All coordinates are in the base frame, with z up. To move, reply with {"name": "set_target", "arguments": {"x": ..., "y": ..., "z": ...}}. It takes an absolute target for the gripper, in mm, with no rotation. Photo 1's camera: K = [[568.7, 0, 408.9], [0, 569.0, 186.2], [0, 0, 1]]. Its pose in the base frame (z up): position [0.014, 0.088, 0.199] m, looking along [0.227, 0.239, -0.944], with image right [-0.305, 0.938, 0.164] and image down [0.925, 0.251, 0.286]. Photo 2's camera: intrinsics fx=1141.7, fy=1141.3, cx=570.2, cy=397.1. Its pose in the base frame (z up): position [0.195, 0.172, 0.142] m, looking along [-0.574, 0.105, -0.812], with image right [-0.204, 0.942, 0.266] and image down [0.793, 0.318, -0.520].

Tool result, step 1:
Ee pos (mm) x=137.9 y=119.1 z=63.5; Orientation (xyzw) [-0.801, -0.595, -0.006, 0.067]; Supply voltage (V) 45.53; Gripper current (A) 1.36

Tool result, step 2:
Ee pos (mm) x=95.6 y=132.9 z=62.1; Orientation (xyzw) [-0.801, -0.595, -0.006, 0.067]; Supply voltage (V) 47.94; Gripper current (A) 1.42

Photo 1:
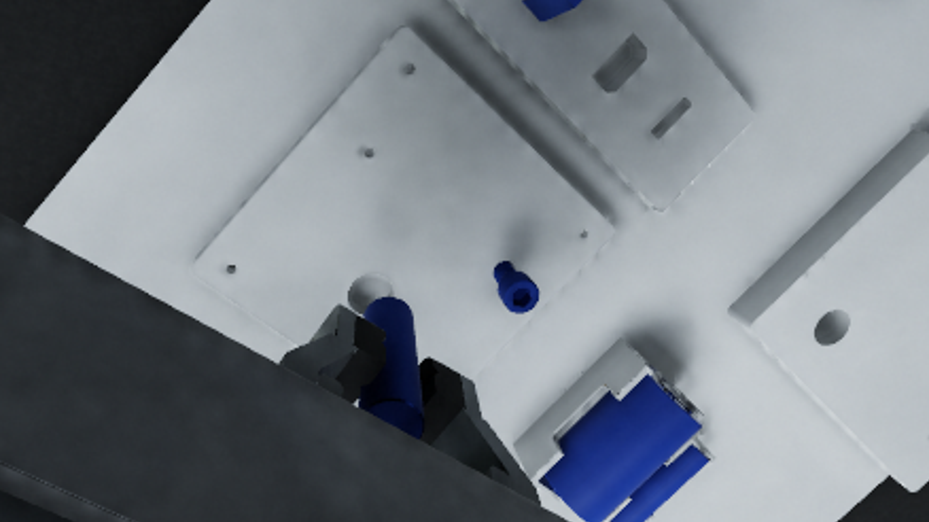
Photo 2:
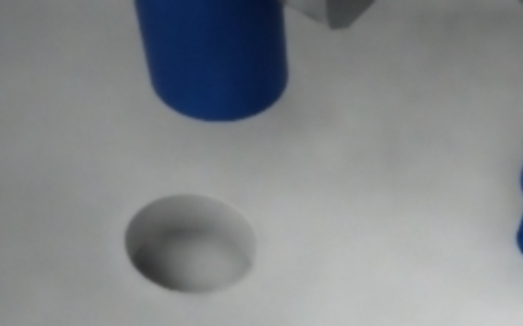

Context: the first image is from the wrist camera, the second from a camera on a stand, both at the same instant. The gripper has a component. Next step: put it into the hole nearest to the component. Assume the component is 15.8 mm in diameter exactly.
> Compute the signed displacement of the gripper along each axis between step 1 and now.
x=-42.3 y=13.8 z=-1.4
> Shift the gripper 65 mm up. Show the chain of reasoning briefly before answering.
Now at x=95.6 y=132.9 z=62.1
Move by x=0.0 y=0.0 z=65.0
x: 95.6 + 0.0 = 95.6
y: 132.9 + 0.0 = 132.9
z: 62.1 + 65.0 = 127.1
Answer: {"name": "set_target", "arguments": {"x": 95.6, "y": 132.9, "z": 127.1}}
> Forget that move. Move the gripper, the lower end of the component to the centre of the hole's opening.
{"name": "set_target", "arguments": {"x": 101.2, "y": 131.7, "z": 36.6}}
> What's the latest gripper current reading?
1.42 A
